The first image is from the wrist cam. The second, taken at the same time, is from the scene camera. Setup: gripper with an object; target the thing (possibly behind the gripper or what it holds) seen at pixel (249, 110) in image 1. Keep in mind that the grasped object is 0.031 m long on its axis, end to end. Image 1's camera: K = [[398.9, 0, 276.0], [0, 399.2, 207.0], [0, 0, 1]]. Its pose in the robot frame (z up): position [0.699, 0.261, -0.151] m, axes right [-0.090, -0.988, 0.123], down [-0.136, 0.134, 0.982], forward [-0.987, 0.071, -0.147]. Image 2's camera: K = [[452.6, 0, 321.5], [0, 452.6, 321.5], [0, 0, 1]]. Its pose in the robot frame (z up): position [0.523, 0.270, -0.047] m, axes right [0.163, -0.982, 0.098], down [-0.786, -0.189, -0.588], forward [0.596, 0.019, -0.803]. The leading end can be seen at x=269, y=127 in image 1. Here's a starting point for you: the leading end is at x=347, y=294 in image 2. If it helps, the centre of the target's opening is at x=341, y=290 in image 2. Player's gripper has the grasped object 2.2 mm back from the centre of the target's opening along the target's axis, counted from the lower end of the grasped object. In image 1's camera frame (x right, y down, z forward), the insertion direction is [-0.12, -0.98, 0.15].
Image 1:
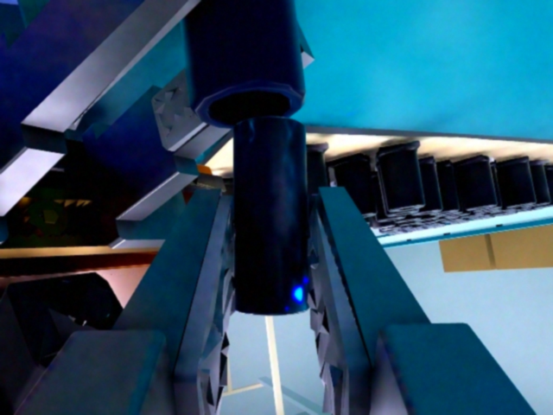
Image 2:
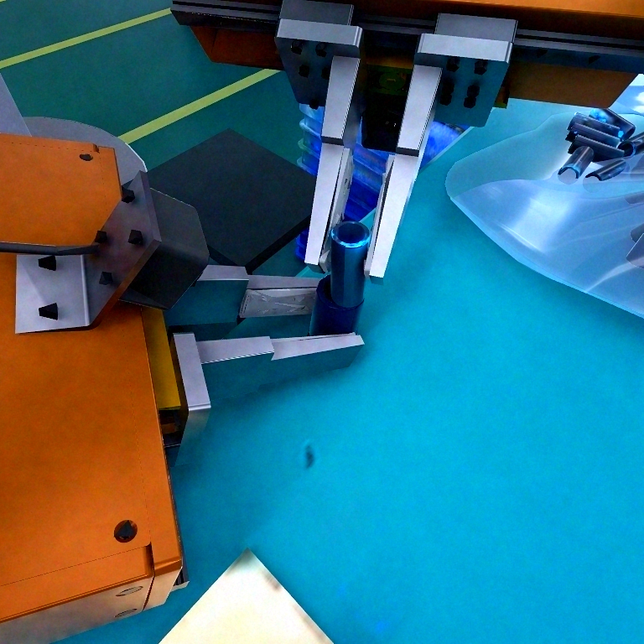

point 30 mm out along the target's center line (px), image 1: x=271, y=293
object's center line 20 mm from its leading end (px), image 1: x=271, y=243
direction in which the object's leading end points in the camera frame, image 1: [-0.02, -0.99, 0.11]
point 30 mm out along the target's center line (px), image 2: x=353, y=231
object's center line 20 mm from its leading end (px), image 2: x=349, y=257
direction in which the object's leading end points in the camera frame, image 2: [0.02, 0.58, 0.81]
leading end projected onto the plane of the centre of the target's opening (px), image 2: x=346, y=298
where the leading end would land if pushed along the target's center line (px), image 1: x=267, y=115
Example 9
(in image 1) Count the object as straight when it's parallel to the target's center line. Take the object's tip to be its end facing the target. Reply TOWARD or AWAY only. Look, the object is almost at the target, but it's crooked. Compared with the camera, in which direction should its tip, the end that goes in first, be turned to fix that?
AWAY
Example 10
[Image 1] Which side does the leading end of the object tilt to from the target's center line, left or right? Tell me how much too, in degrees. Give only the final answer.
6° right
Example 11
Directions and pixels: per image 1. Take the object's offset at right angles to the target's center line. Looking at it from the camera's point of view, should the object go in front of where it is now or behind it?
front
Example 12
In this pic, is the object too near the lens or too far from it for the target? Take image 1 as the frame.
Too far
